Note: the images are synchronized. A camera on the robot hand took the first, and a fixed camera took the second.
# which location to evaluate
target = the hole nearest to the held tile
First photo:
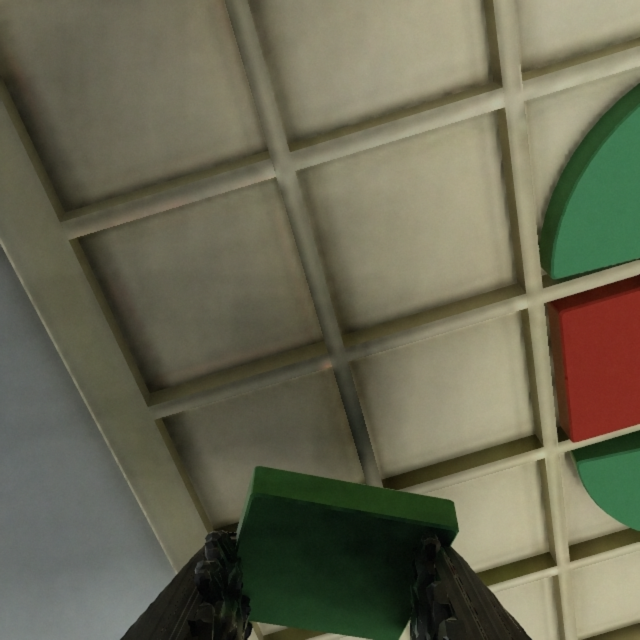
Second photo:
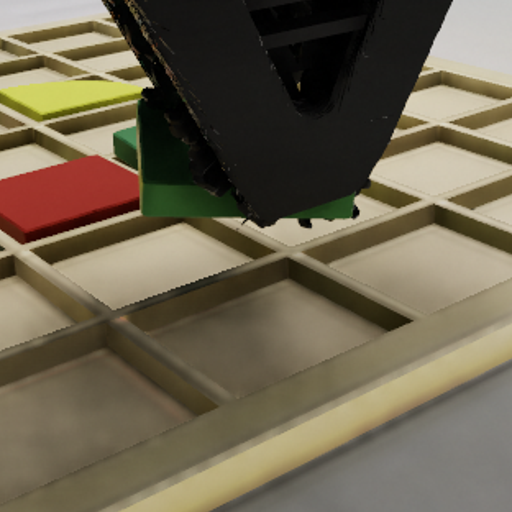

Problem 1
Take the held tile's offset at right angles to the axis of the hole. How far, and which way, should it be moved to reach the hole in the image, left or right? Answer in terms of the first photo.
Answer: 7 mm left

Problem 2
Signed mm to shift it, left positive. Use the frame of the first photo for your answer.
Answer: 7 mm

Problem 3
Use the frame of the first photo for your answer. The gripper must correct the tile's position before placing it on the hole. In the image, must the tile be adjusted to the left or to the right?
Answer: To the left

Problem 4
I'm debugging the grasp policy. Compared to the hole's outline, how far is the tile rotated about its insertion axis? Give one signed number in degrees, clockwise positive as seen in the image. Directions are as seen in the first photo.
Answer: 28°

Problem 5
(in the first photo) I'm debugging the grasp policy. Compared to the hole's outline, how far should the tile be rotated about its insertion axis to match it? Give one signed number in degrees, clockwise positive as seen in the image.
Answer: -28°

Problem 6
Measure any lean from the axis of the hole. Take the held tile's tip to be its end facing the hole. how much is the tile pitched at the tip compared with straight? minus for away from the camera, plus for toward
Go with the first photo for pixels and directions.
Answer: +5°

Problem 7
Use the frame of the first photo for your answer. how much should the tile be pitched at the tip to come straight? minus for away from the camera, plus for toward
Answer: -5°

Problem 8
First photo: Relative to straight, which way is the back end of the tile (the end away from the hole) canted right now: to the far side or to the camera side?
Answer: Far side

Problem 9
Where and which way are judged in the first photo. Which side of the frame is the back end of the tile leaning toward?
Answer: Left
